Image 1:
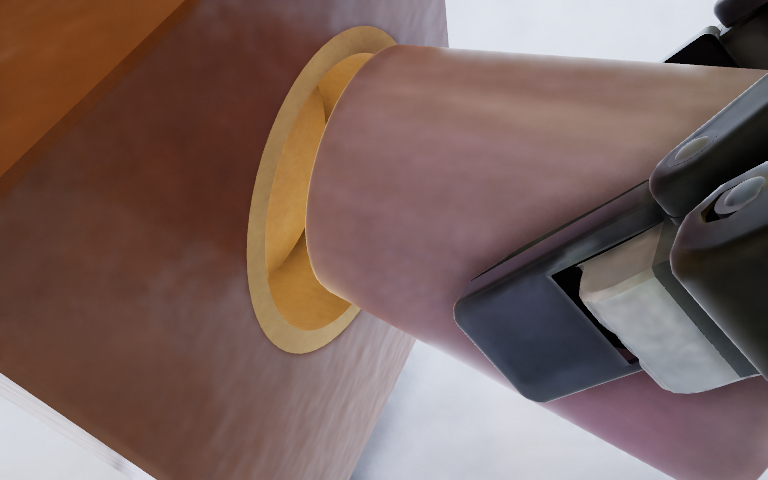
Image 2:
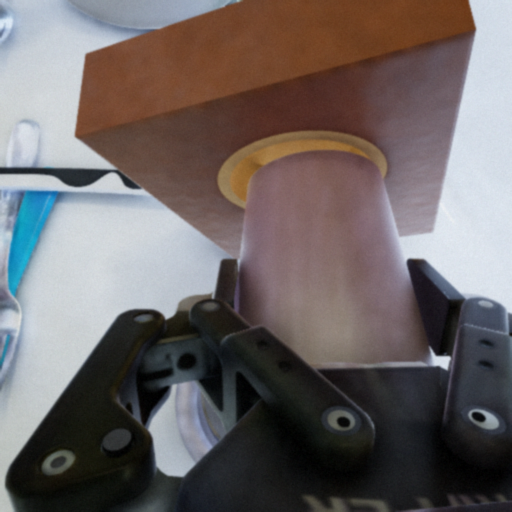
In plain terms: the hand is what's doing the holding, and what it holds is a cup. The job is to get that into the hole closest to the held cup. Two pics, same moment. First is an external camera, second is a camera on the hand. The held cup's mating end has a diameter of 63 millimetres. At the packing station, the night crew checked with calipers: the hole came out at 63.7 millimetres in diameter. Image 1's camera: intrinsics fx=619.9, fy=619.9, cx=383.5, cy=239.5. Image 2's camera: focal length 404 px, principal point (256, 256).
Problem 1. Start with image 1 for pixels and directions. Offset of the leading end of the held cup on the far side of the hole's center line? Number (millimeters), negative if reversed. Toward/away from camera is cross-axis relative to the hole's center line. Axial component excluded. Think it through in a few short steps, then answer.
Image 1: leading end at (368, 172), hole at (348, 197)
Image 2: leading end at (312, 181), hole at (300, 181)
Let g be the gap along the axis, d the offset away from image 1's camera, and s the offset downward in image 1
s ≈ -6.6 mm
In image 1 it looks 2.9 mm out along the axis: 0.9 g + 0.44 d + 0.01 s = 2.9
In image 2 it looks 5.2 mm across the axis (right is positive): 0.74 d - 0.67 s = 5.2
Solving: g = 2.8 mm, d = 1.1 mm
=> +1.1
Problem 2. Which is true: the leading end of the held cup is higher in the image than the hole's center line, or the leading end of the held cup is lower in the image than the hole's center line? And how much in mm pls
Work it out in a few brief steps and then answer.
Leading end at (368, 172), hole at (348, 197)
Gap along the axis ≈ 2.8 mm
Pushed straight in, it lands at (357, 169)
Its miss has a component of 29.1 px up in the image
Scale that way ≈ 4.39 px/mm
Offset = 29.1 / 4.39 = 6.6 mm
=> 6.6 mm higher
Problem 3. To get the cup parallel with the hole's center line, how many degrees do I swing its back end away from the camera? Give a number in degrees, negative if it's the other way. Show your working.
If it were straight, the cup would be seen about 65° from end-on
It's seen about 67° from end-on
Its back end leans 67 - 65 = 2° farther from the camera, so its leading end points closer to the camera
=> -2
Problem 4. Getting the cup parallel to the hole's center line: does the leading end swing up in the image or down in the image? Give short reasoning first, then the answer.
Leading end at (368, 172)
30 mm back along its center line: (494, 209)
If it were straight, that would be at (495, 203)
The difference has a component of 5.9 px down in the image
At about 4.79 px/mm, that's 5.9 / 4.79 = 1.2 mm
Its back end leans asin(1.2 / 30) = 2° that way, so its leading end points up in the image
=> Down
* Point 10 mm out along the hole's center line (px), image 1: (388, 207)
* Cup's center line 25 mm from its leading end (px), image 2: (316, 236)
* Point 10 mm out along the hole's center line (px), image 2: (302, 201)
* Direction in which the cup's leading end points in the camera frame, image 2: [-0.03, -0.96, 0.27]
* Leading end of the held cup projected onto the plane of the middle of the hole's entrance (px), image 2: (312, 175)
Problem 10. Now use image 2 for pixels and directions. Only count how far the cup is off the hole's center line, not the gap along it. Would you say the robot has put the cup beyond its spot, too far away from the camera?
No
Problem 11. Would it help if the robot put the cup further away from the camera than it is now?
Yes
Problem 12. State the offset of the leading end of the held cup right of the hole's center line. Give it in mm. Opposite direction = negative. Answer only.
+5.3
